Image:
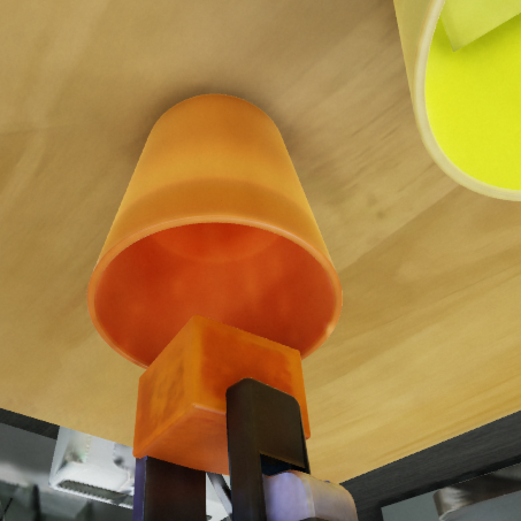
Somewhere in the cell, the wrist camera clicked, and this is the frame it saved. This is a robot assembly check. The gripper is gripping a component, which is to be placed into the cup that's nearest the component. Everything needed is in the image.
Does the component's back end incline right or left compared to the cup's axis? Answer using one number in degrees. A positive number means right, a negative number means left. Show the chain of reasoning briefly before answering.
Leading end at [216, 364]
20 mm back along its center line: [219, 422]
If it were straight, that would be at [217, 422]
The difference has a component of 1.7 px right
At about 3.54 px/mm, that's 1.7 / 3.54 = 0.5 mm
Its back end leans asin(0.5 / 20) = 1° that way, so its leading end points left
=> 1
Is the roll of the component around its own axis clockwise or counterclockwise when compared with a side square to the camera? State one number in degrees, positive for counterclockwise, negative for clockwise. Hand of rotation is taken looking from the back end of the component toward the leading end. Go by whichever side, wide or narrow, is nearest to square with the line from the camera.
-33
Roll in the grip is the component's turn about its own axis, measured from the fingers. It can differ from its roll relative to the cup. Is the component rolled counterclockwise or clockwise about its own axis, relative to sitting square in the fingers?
counterclockwise
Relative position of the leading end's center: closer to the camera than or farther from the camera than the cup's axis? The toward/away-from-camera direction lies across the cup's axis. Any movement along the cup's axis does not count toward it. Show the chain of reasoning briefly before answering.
Leading end at [216, 364], cup at [215, 315]
Gap along the axis ≈ 12.4 mm
Pushed straight in, it lands at [216, 332]
Its miss has a component of 16.8 px farther from the camera
Scale that way ≈ 2.01 px/mm
Offset = 16.8 / 2.01 = 8.4 mm
=> farther
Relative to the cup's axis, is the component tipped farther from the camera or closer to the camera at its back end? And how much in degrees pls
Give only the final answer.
farther, 1 degree
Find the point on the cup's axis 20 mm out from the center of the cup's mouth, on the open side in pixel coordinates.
[215, 369]
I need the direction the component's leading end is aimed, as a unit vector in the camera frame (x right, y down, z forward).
[-0.04, -0.80, 0.60]
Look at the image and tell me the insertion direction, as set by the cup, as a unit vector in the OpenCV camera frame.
[-0.02, -0.79, 0.61]
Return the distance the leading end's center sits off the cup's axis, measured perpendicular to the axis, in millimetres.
8.4 mm
